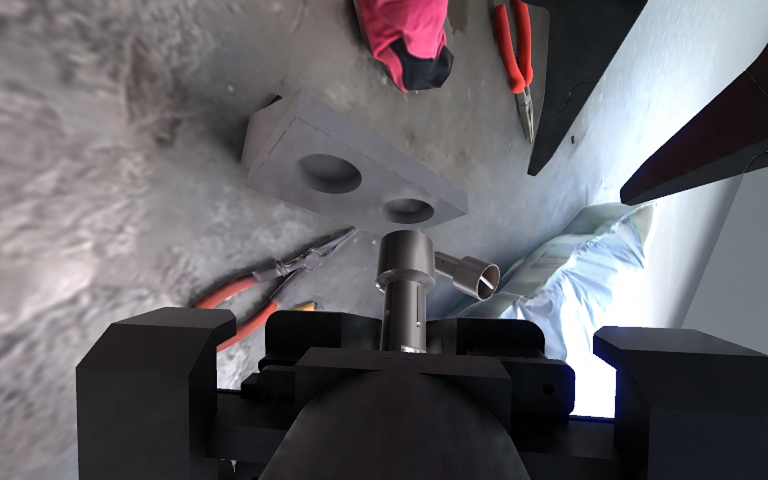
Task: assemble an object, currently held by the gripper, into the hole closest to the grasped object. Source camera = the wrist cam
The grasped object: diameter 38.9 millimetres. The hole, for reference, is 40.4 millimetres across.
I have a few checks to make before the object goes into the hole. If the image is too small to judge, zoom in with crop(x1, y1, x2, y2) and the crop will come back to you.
crop(260, 110, 530, 380)
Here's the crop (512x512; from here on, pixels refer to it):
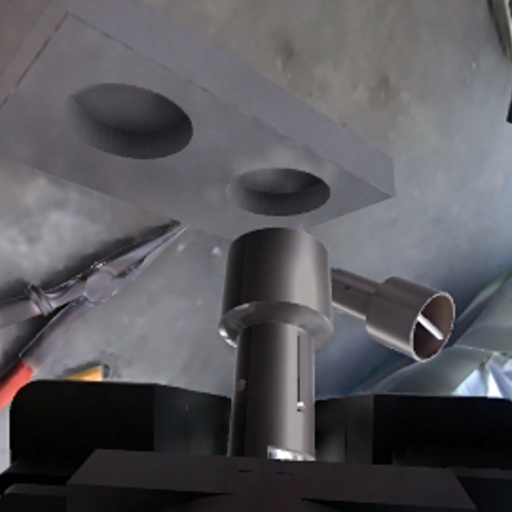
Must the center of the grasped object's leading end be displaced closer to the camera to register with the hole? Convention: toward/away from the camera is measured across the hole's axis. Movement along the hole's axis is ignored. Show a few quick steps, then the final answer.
Leading end at (277, 259), hole at (277, 194)
Gap along the axis ≈ 25.4 mm
Pushed straight in, it lands at (278, 198)
Its miss has a component of 4.7 px farther from the camera
Scale that way ≈ 1.16 px/mm
Offset = 4.7 / 1.16 = 4.1 mm
=> Yes
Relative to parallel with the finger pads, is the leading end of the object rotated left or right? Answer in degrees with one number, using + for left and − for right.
0
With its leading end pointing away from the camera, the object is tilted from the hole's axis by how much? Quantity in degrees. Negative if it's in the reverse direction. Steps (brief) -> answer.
If it were straight, the object would be seen about 70° from end-on
It's seen about 54° from end-on
Its back end leans 70 - 54 = 16° closer to the camera, so its leading end points farther from the camera
=> +16
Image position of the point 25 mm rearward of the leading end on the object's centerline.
(275, 316)
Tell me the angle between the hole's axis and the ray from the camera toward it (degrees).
63
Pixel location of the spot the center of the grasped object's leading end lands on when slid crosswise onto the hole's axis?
(275, 255)
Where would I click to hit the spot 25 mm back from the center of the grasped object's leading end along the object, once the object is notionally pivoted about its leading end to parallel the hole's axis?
(275, 324)
